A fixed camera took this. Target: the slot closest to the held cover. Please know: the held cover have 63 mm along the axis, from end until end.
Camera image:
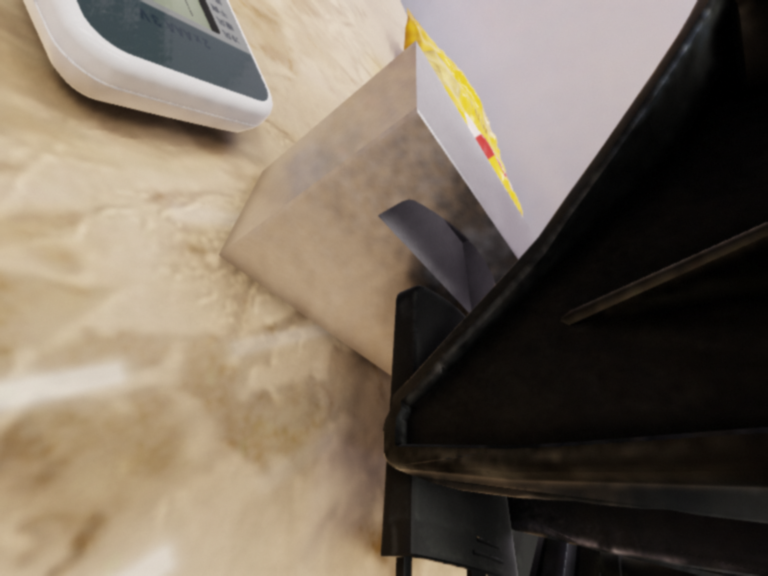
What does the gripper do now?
Move the held cover 0.002 m right and 0.019 m toward the camera. Then slide it straight in.
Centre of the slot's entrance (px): (453, 262)
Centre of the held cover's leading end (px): (450, 316)
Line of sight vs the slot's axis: 44 degrees
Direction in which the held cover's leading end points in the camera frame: [0.07, -0.73, 0.68]
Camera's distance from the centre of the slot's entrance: 9.0 cm
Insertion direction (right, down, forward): [0.05, -0.74, 0.67]
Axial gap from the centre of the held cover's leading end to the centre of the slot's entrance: 0.001 m
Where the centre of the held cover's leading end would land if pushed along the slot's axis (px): (449, 312)
